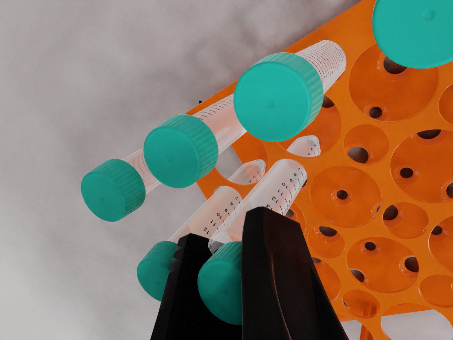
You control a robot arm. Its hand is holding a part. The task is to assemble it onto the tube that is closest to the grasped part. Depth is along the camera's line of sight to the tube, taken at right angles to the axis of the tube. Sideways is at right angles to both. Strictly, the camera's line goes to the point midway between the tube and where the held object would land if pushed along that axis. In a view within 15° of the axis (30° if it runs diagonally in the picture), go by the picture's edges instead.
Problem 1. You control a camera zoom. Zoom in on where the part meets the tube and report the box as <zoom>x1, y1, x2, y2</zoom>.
<zoom>170, 170, 340, 340</zoom>
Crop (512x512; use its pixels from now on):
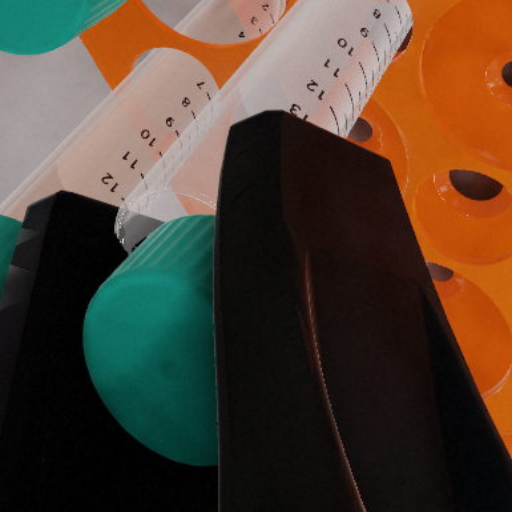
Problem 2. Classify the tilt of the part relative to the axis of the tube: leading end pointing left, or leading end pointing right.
Right
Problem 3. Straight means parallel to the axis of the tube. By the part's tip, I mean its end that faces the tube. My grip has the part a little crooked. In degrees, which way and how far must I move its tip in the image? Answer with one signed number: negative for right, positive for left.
8°
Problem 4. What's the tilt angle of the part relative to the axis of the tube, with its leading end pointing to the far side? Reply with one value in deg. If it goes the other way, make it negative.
5
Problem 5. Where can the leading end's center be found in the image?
(224, 312)
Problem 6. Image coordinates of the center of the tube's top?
(184, 252)
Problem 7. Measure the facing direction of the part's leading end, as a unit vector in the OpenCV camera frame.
[0.50, -0.24, 0.83]
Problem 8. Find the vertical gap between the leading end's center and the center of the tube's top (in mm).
3.9 mm
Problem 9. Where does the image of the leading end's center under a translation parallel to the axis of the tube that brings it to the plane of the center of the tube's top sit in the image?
(239, 288)
